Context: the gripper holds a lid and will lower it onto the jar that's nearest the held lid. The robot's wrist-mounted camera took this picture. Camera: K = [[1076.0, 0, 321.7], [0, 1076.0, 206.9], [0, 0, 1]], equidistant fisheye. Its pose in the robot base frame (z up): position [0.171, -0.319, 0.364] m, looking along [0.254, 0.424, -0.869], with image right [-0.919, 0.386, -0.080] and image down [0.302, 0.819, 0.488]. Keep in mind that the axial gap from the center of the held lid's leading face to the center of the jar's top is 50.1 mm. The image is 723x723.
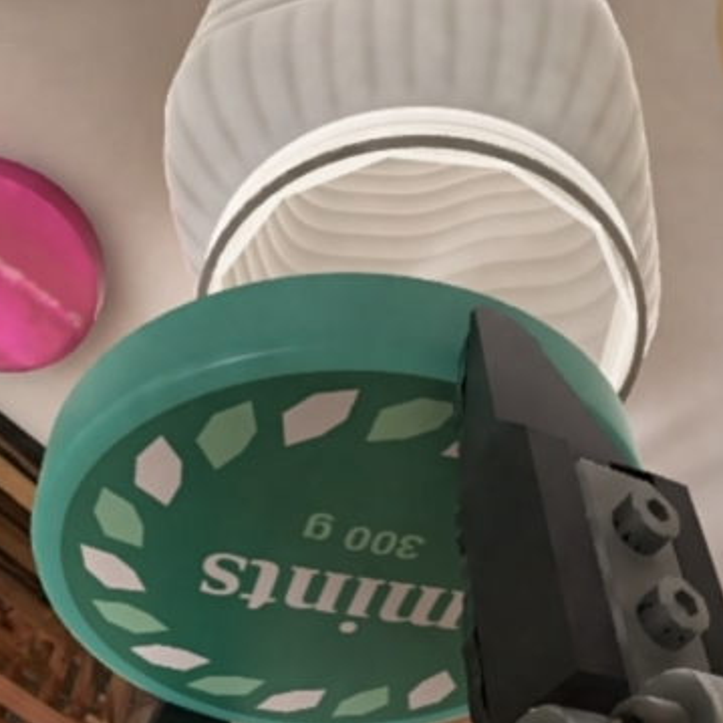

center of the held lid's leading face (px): [341, 515]
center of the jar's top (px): [420, 345]
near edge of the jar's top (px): [433, 135]
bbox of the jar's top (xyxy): [195, 137, 647, 507]
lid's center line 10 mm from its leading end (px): [343, 567]
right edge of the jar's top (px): [646, 353]
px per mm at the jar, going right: 5.4
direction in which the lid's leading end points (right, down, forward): [0.00, -0.53, 0.85]
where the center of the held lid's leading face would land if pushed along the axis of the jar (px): [359, 320]
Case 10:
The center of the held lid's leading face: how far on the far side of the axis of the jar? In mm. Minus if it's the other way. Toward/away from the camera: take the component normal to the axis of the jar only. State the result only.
-5.0
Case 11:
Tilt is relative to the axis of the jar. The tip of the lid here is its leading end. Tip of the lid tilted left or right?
Left
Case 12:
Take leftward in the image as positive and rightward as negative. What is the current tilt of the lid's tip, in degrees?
5°
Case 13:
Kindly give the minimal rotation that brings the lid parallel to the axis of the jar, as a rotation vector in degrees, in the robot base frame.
[4, 4, 0]
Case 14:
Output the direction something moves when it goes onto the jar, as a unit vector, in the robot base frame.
[0.00, 0.00, -1.00]
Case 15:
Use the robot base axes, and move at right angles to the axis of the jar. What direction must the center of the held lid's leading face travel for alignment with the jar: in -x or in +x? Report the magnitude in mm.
-x, 8.6 mm
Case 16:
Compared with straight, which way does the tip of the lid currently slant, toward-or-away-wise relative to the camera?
Toward the camera
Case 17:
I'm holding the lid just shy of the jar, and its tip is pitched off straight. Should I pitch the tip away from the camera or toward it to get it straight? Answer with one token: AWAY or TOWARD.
AWAY
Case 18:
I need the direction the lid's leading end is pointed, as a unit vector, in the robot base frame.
[0.06, -0.07, -1.00]
